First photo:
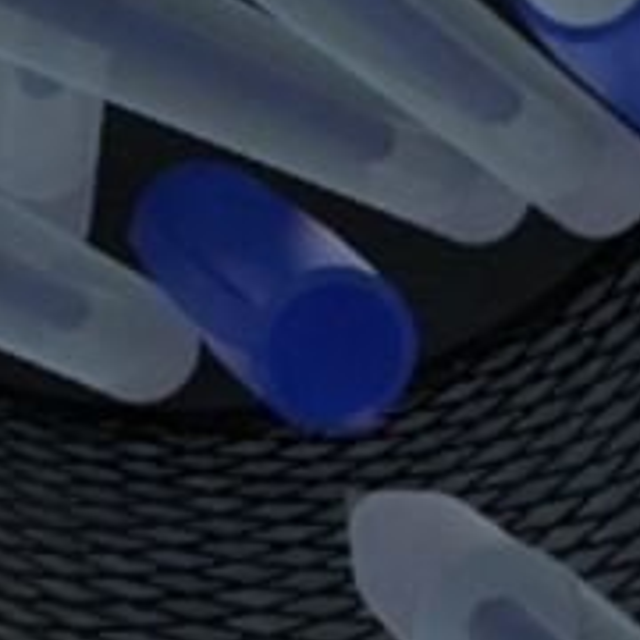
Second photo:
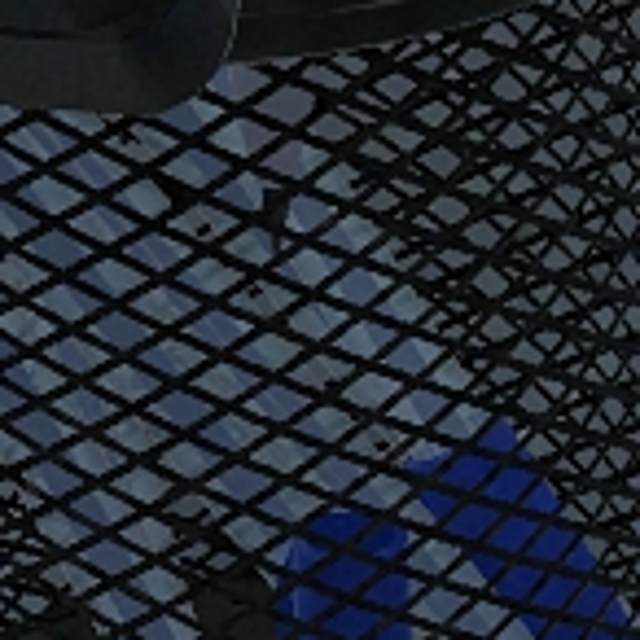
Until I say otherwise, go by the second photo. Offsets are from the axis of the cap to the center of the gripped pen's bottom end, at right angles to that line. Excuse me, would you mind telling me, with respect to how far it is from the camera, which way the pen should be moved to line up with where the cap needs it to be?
Farther from the camera
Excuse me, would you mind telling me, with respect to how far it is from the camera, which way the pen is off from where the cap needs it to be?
Too near the camera
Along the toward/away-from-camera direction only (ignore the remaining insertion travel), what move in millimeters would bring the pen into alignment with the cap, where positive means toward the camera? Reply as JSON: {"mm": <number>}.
{"mm": -2.5}
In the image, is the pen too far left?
Yes
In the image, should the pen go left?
No
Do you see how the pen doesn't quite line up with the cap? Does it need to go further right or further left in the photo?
It needs to go further right.
